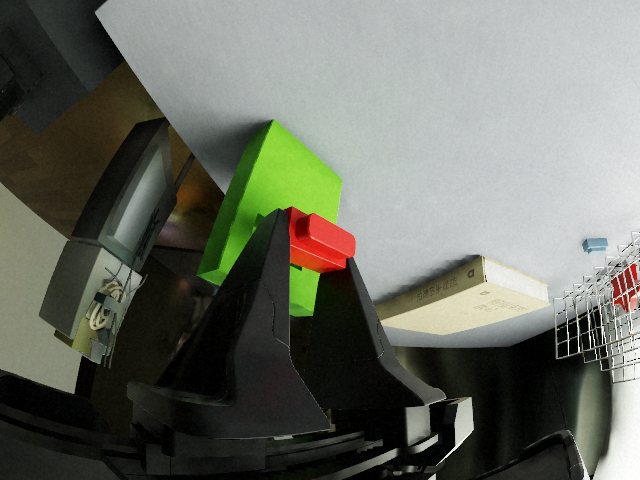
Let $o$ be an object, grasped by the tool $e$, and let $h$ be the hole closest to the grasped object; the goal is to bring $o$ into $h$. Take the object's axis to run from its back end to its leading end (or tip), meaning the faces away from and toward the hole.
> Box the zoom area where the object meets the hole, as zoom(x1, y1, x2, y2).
zoom(170, 170, 360, 360)
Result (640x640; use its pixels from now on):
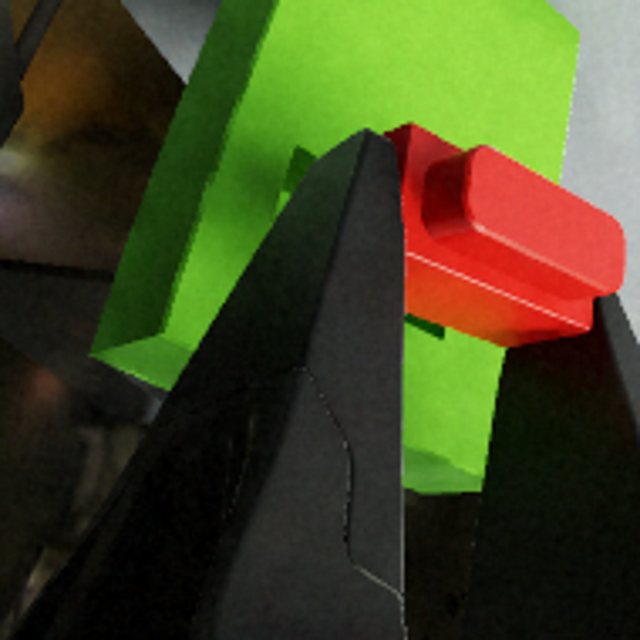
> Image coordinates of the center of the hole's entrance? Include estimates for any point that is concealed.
(371, 247)
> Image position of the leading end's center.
(419, 259)
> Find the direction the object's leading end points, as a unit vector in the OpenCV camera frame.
[-0.73, 0.20, 0.65]
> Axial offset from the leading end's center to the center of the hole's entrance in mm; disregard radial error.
19 mm
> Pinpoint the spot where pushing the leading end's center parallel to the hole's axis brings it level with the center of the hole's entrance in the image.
(325, 286)
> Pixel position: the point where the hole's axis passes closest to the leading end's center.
(465, 217)
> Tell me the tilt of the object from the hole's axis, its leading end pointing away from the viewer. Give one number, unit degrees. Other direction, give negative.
1
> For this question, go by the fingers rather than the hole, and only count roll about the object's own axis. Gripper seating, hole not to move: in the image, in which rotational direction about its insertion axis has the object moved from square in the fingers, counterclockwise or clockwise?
Counterclockwise
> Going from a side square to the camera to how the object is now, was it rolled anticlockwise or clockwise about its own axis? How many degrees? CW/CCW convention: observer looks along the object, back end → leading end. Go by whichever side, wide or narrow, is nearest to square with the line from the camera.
30 deg clockwise
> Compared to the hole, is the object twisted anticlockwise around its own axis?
Yes
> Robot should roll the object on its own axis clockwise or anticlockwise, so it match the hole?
clockwise
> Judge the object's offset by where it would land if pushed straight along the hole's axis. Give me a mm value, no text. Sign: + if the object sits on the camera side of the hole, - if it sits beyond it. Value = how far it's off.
11
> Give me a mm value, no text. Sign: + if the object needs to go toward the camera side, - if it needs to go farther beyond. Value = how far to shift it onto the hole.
-11
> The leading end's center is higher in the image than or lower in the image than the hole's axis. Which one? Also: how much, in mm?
3 mm lower
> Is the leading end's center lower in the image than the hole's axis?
Yes
